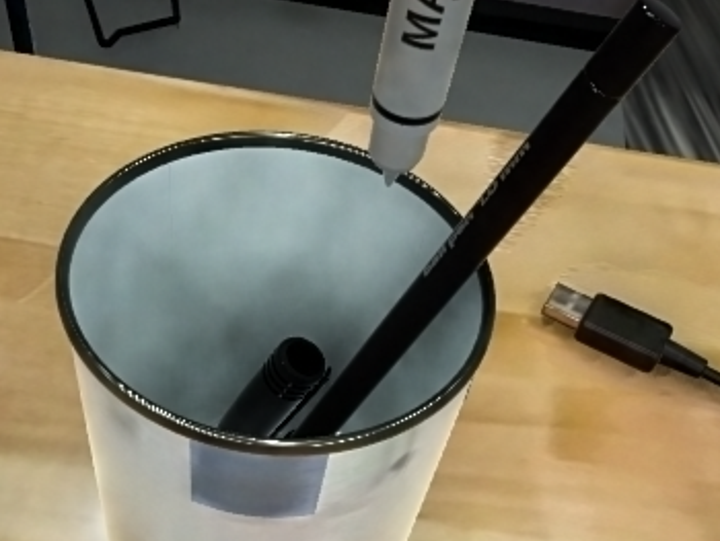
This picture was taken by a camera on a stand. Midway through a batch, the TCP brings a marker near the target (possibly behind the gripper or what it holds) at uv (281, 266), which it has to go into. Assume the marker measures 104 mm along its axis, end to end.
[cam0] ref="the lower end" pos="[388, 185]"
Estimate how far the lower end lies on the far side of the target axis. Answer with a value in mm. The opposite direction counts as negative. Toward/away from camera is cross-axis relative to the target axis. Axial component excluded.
7.3
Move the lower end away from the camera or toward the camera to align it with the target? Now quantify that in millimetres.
7.3 mm toward
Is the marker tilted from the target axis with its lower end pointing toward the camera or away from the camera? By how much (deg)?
5° away
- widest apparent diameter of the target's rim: 419 px
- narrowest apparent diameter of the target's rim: 298 px
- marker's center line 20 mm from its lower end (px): [412, 84]
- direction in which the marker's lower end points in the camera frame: [-0.11, 0.51, 0.85]
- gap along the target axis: 14.5 mm
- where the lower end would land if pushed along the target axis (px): [374, 250]
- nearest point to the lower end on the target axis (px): [287, 200]
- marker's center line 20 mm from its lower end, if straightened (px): [410, 76]
